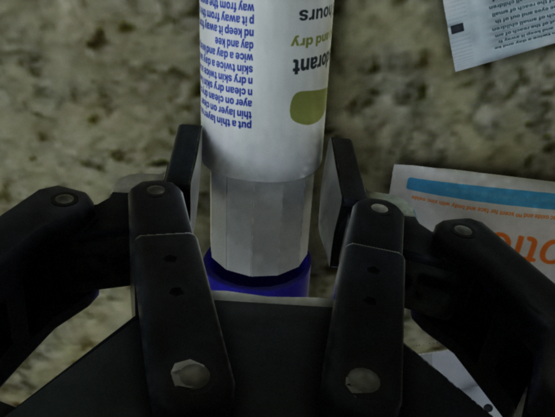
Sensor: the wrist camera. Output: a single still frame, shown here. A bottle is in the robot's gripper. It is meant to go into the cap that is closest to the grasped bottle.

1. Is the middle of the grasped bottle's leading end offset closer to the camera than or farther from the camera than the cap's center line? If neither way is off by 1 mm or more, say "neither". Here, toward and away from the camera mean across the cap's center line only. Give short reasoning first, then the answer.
Leading end at (258, 248), cap at (257, 258)
Gap along the axis ≈ 5.2 mm
Pushed straight in, it lands at (258, 261)
Its miss has a component of 3.4 px closer to the camera
Scale that way ≈ 1.61 px/mm
Offset = 3.4 / 1.61 = 2.1 mm
Answer: closer
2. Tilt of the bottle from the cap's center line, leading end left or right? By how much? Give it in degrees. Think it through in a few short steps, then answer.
Leading end at (258, 248)
50 mm back along its center line: (263, 105)
If it were straight, that would be at (261, 104)
The difference has a component of 1.9 px right
At about 3.39 px/mm, that's 1.9 / 3.39 = 0.6 mm
Its rear end leans asin(0.6 / 50) = 1° that way, so its leading end points left
Answer: 1° left
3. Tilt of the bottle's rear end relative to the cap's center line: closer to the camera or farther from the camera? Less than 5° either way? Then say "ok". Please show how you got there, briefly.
Leading end at (258, 248)
50 mm back along its center line: (263, 105)
If it were straight, that would be at (261, 104)
The difference has a component of 0.6 px closer to the camera
At about 1.08 px/mm, that's 0.6 / 1.08 = 0.6 mm
Its rear end leans asin(0.6 / 50) = 1° that way, so its leading end points farther from the camera
Answer: ok
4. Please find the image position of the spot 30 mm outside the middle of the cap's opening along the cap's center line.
(259, 178)
